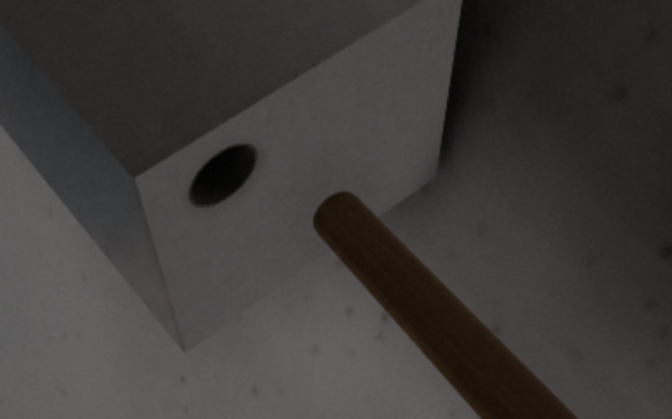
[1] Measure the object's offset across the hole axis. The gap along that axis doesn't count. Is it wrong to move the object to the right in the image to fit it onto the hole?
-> Yes
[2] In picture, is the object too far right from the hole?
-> Yes
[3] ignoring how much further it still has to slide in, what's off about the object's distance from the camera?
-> it's too close
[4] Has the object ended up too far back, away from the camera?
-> No
